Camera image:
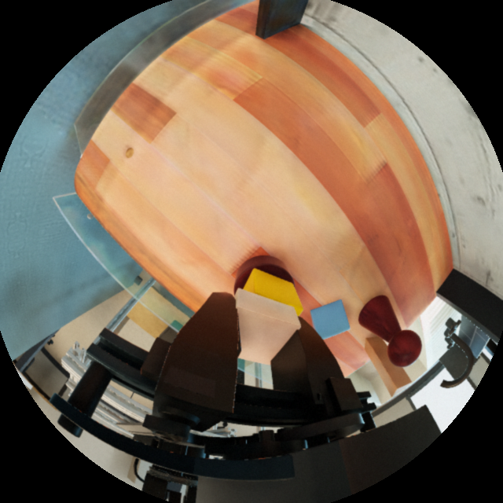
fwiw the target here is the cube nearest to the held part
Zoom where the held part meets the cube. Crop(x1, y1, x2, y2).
crop(160, 220, 330, 390)
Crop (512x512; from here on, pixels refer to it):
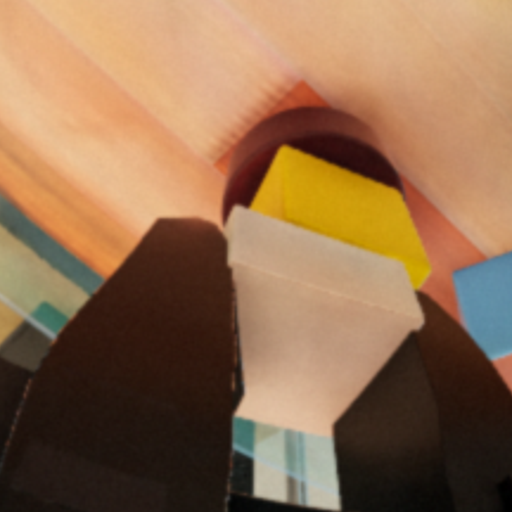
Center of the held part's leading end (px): [284, 302]
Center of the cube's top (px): [325, 306]
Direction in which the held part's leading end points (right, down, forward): [-0.02, -0.31, 0.95]
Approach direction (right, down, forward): [-0.01, -0.33, 0.94]
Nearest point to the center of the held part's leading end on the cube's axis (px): [327, 325]
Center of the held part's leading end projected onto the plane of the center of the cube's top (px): [284, 282]
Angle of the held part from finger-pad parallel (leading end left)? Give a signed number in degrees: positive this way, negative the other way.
0
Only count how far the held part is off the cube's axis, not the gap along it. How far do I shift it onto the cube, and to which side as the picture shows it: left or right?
7 mm to the right
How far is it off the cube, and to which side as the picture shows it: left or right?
7 mm to the left
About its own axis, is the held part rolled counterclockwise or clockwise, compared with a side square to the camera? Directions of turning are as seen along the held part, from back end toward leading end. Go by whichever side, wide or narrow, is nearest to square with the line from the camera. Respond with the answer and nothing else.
Clockwise
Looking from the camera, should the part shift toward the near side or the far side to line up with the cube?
Far side
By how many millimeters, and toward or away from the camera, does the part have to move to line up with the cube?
6 mm away from the camera.
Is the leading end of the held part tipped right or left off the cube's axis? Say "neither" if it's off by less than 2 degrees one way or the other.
neither
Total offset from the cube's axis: 9 mm
